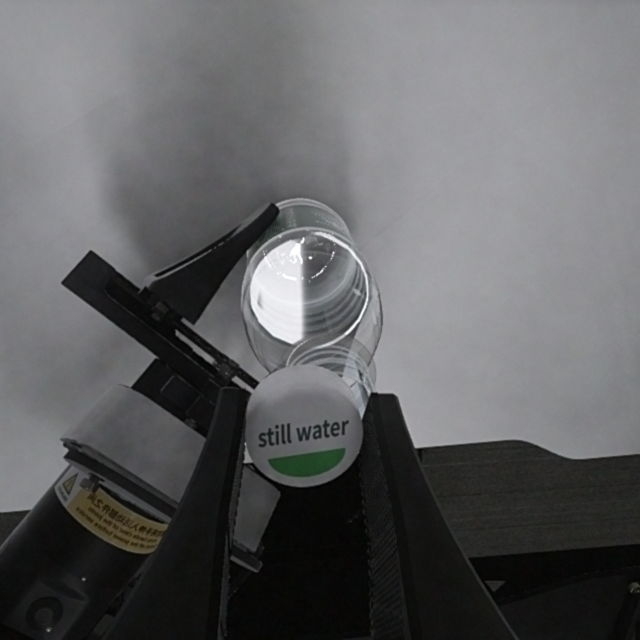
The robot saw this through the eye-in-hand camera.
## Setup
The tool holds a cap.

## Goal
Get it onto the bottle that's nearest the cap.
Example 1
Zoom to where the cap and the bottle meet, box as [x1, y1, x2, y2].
[120, 280, 410, 570]
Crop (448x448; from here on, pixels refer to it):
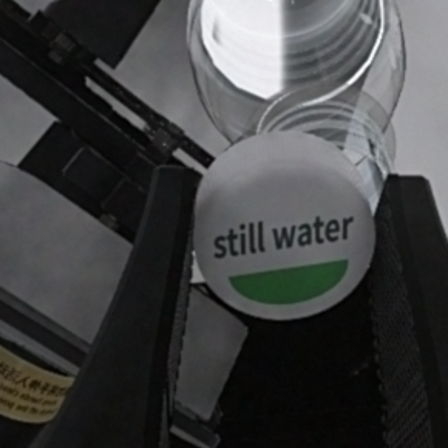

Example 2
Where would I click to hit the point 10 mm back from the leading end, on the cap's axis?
(284, 238)

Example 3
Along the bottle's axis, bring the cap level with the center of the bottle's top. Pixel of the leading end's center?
(281, 203)

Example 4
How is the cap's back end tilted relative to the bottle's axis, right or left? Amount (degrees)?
0.1° left

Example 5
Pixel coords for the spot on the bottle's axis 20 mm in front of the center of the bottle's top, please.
(342, 269)

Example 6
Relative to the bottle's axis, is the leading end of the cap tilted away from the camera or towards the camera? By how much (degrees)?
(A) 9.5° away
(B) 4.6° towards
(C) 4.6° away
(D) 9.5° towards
C

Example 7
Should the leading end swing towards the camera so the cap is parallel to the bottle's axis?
Yes

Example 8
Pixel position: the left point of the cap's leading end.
(196, 222)

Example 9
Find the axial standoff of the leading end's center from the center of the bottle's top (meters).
0.0020

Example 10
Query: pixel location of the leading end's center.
(282, 209)

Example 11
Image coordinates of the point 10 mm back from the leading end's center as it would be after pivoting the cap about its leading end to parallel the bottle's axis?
(285, 242)

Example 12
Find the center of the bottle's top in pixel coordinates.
(328, 199)

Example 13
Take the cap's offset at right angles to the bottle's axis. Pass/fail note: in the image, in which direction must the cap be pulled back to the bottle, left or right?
Right

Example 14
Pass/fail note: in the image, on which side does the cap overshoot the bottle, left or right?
Left

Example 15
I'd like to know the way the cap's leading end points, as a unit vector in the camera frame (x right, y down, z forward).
[-0.08, -0.32, 0.94]

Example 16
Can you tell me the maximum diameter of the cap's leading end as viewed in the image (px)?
173

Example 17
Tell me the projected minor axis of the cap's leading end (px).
151

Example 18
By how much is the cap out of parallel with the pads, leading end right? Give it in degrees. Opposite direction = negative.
-1.7

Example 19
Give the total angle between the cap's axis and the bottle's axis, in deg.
4.6
